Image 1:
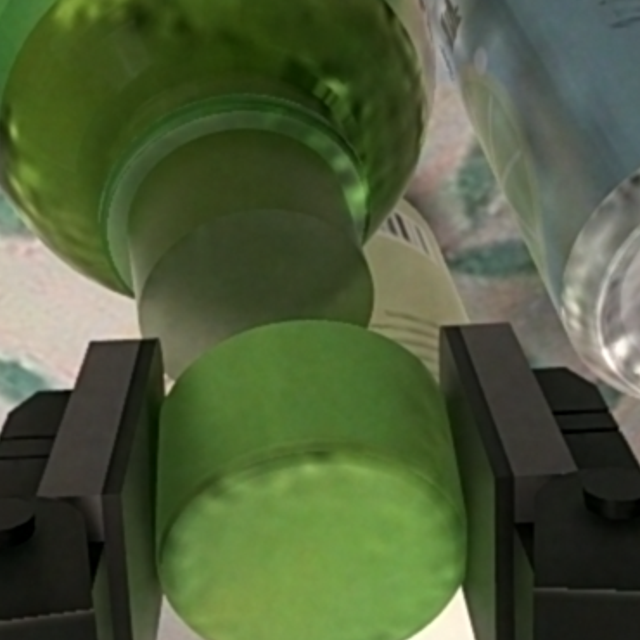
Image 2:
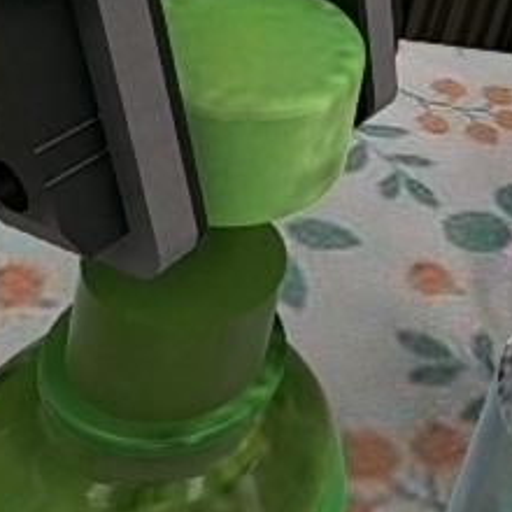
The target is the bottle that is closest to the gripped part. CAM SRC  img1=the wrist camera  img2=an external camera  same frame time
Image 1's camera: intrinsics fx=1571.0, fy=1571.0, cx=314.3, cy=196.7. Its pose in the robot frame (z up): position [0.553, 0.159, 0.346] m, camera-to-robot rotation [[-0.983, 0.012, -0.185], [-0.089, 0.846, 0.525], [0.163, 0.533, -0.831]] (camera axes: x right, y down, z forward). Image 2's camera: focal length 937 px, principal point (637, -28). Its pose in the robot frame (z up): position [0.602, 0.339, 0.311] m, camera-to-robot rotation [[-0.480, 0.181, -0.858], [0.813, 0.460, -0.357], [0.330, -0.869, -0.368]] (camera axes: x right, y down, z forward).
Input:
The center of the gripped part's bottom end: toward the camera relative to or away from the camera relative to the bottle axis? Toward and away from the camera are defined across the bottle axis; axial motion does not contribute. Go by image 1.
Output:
Away
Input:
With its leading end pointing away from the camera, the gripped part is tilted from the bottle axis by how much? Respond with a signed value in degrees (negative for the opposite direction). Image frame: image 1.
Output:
-0.1
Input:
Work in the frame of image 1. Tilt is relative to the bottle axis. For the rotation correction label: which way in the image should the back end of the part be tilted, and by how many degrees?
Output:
Right, 5.5°
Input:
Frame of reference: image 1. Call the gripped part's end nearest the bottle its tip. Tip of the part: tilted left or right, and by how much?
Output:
Right by 5.5°
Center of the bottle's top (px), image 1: (257, 309)
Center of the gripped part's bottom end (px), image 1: (303, 434)
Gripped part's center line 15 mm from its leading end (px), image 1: (313, 544)
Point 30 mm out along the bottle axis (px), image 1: (300, 499)
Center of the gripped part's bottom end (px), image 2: (232, 144)
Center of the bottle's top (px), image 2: (188, 255)
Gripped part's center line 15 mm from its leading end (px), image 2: (245, 54)
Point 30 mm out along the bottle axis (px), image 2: (225, 75)
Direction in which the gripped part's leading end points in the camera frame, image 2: [-0.31, 0.84, 0.46]
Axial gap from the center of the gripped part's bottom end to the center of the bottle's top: 19 mm
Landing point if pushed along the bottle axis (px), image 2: (208, 254)
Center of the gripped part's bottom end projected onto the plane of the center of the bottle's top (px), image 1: (275, 319)
